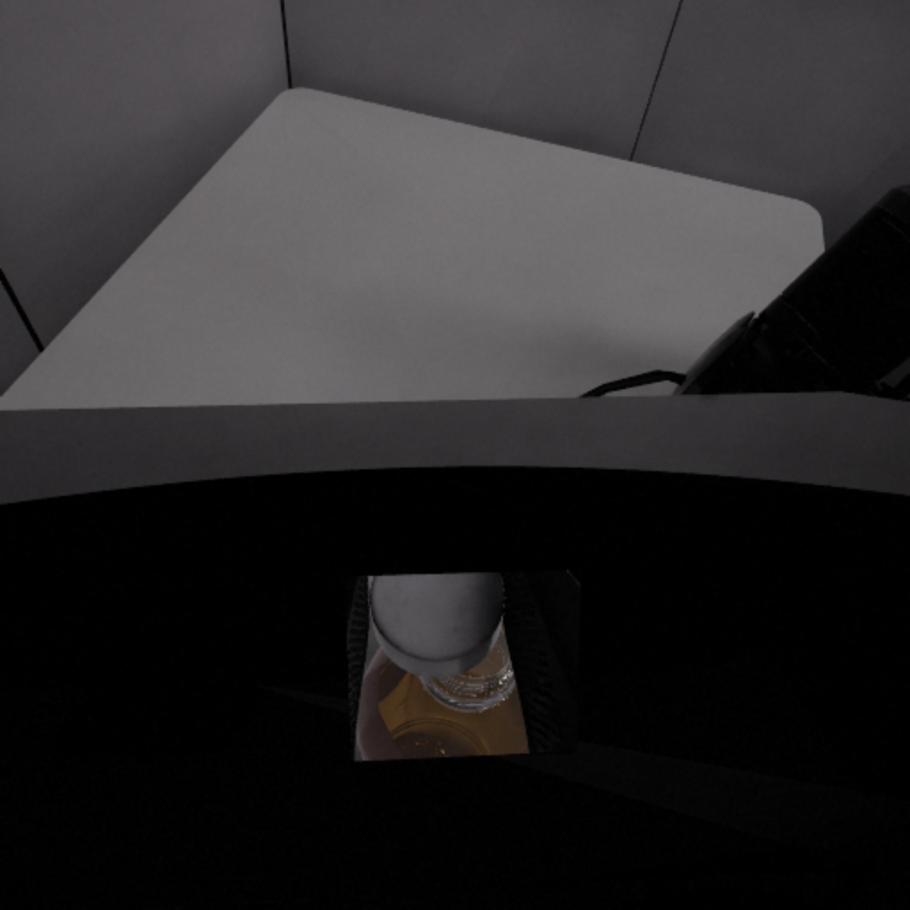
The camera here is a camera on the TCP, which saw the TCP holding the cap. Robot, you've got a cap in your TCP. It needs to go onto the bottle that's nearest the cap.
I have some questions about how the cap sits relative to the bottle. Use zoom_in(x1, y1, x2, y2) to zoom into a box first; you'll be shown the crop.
zoom_in(260, 460, 570, 770)
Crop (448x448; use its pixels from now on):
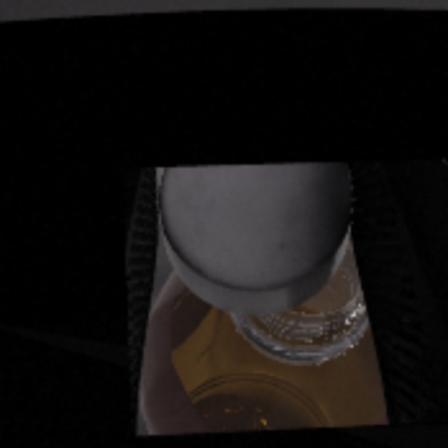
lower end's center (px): (256, 223)
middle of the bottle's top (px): (308, 254)
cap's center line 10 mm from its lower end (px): (256, 198)
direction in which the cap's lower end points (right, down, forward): [-0.02, 0.57, 0.82]
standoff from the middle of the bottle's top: 20.6 mm
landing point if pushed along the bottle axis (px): (248, 270)

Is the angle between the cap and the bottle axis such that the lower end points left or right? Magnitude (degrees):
right, 3.7°

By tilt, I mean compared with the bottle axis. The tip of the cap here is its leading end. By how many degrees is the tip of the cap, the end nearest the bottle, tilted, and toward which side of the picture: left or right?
3.7° to the right

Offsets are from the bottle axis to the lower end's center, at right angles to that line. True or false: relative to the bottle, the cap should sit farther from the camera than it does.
True
